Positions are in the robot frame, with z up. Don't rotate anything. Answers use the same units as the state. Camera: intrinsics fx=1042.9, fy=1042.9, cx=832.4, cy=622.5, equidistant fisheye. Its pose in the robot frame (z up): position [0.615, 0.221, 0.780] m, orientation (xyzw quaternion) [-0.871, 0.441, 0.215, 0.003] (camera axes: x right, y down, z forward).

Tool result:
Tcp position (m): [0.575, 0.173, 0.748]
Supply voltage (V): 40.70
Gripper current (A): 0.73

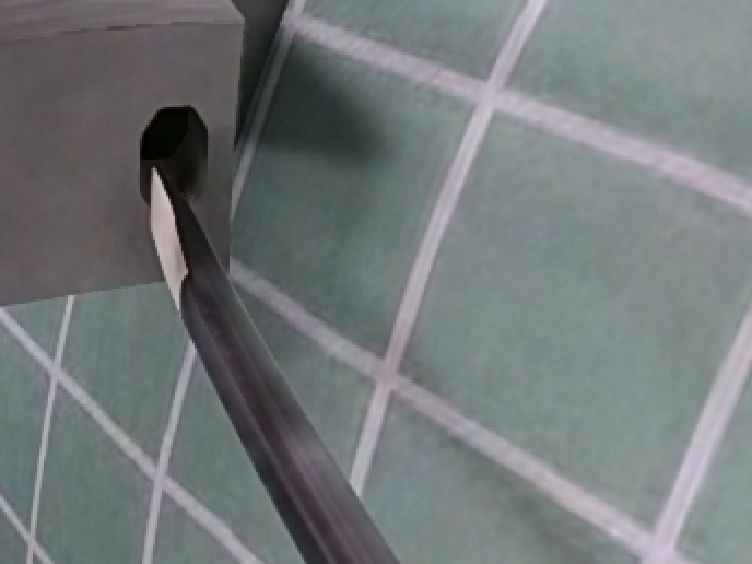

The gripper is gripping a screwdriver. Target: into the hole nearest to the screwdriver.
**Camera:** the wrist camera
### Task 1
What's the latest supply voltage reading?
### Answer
40.70 V
